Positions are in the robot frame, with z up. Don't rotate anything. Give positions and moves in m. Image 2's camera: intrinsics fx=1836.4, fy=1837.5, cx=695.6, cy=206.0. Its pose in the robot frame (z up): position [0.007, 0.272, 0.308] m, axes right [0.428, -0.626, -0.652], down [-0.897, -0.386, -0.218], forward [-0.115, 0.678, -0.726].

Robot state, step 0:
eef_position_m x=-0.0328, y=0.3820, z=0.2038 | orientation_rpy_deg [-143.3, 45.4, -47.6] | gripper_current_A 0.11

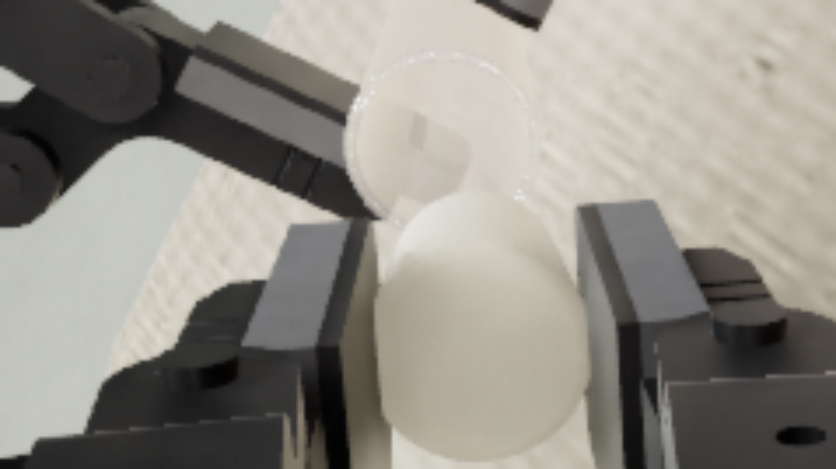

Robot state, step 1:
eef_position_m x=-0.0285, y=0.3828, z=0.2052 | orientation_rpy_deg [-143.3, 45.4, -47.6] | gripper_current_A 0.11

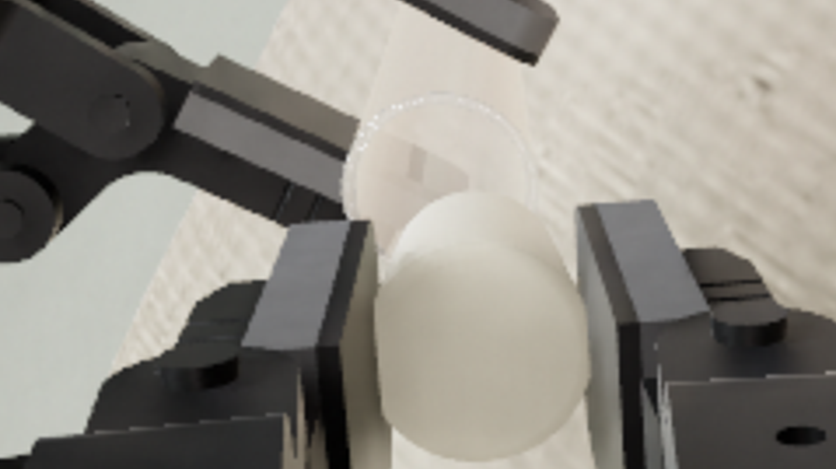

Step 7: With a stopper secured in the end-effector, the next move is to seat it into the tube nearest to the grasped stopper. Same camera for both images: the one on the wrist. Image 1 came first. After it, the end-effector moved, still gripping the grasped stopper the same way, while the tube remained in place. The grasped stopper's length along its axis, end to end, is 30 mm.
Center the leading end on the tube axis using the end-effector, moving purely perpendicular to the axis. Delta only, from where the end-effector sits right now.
x=0.0035, y=0.0031, z=0.0046
